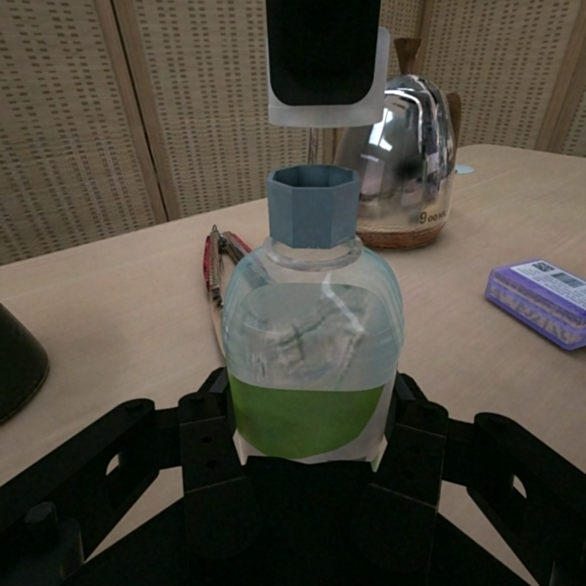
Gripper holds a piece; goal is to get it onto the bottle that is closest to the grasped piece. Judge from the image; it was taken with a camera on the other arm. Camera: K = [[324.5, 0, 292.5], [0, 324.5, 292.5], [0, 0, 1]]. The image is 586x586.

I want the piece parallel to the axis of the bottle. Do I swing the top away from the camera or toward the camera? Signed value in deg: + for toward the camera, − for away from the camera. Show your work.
If it were straight, the piece would be seen about 83° from end-on
It's seen about 85° from end-on
Its top leans 85 - 83 = 2° away from the camera, so its leading end points toward the camera
=> +2
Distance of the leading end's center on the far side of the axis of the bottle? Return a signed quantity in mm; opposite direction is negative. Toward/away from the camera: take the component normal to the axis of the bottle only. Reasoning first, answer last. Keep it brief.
Leading end at (325, 121), bottle at (313, 175)
Gap along the axis ≈ 12.6 mm
Pushed straight on, it lands at (323, 167)
Its miss has a component of 7.8 px away from the camera
Scale that way ≈ 0.88 px/mm
Offset = 7.8 / 0.88 = 8.9 mm
=> +8.9
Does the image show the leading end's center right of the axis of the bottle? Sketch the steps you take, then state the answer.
Leading end at (325, 121), bottle at (313, 175)
Gap along the axis ≈ 12.6 mm
Pushed straight on, it lands at (323, 167)
Its miss has a component of 9.8 px right
Scale that way ≈ 3.38 px/mm
Offset = 9.8 / 3.38 = 2.9 mm
=> yes
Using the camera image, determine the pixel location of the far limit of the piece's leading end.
(324, 116)
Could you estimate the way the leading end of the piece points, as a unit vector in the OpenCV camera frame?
[0.02, 0.84, 0.55]
